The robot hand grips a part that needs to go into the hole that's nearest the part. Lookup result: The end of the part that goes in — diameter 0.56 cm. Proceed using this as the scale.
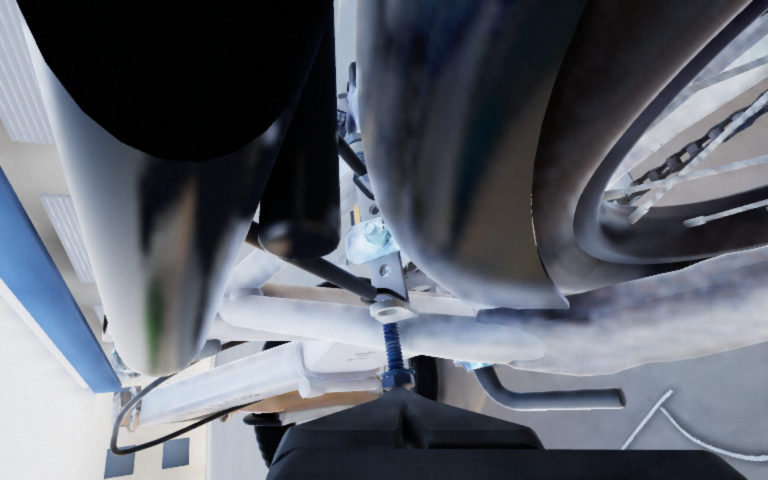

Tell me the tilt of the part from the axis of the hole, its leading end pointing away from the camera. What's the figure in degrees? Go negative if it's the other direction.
+4
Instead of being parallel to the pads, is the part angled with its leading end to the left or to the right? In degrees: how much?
8° left
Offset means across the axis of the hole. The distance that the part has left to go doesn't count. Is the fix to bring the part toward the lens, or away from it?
Toward the lens, 7 mm.
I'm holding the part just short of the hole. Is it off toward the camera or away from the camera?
It's off away from the camera.
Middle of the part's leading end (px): [389, 325]
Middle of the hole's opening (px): [388, 312]
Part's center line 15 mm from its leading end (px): [396, 367]
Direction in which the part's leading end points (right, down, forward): [-0.14, -0.85, 0.51]
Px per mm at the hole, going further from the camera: 0.8
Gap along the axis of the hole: 3 mm
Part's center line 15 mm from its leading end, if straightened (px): [396, 368]
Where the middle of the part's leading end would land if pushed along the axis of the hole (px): [388, 318]
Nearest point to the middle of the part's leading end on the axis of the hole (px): [389, 320]
